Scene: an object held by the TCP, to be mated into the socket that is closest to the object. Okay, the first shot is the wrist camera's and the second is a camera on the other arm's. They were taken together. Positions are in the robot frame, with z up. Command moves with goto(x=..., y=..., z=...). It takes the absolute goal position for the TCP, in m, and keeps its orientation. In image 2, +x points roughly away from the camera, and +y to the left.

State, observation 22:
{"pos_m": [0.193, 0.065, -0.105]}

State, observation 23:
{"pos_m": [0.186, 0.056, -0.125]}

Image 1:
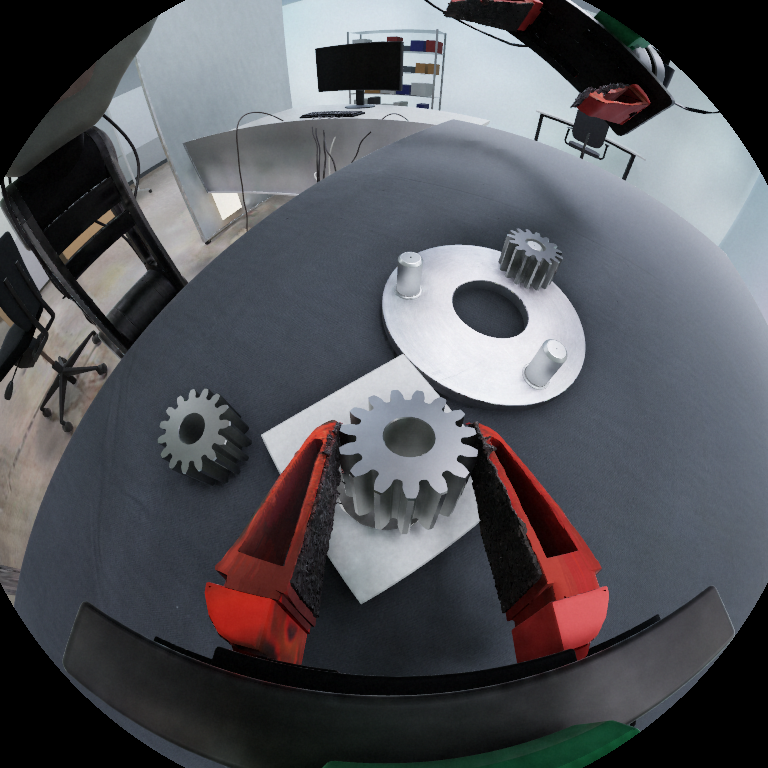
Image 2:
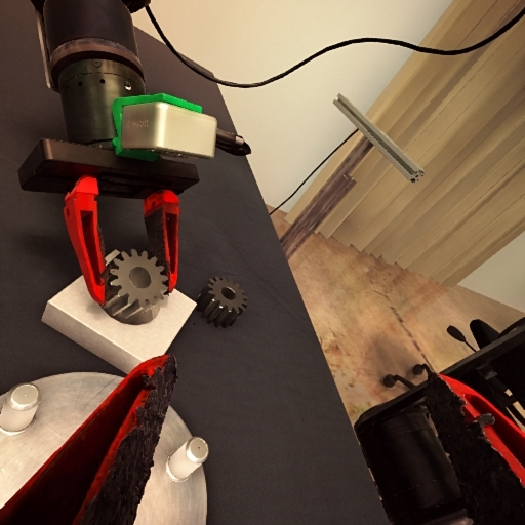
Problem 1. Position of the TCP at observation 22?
[0.193, 0.065, -0.105]
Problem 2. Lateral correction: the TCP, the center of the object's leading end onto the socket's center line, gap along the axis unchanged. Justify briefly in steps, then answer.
Now at [0.186, 0.056, -0.125]
Move by [0.000, -0.007, 0.000]
x: 0.186 + 0.000 = 0.186
y: 0.056 - 0.007 = 0.049
z: -0.125 + 0.000 = -0.125
Answer: goto(x=0.186, y=0.049, z=-0.125)
